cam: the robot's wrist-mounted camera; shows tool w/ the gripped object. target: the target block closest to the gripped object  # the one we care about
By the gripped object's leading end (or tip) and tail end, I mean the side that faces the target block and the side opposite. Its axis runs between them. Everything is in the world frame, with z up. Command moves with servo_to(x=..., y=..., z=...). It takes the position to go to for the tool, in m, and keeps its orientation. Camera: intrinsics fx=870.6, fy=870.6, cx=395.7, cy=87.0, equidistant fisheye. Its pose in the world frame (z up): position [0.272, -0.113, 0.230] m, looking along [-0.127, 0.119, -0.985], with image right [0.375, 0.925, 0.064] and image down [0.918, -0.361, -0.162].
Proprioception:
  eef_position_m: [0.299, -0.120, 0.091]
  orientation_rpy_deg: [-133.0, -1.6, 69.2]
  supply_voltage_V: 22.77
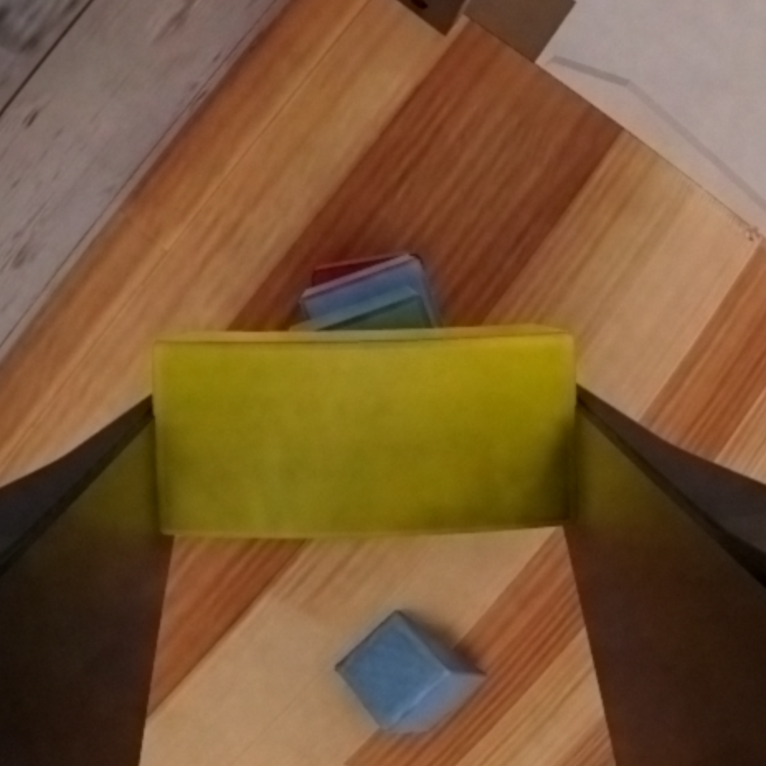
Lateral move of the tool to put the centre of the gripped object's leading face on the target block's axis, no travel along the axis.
servo_to(x=0.300, y=-0.117, z=0.091)
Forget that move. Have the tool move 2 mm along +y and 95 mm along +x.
servo_to(x=0.394, y=-0.118, z=0.091)
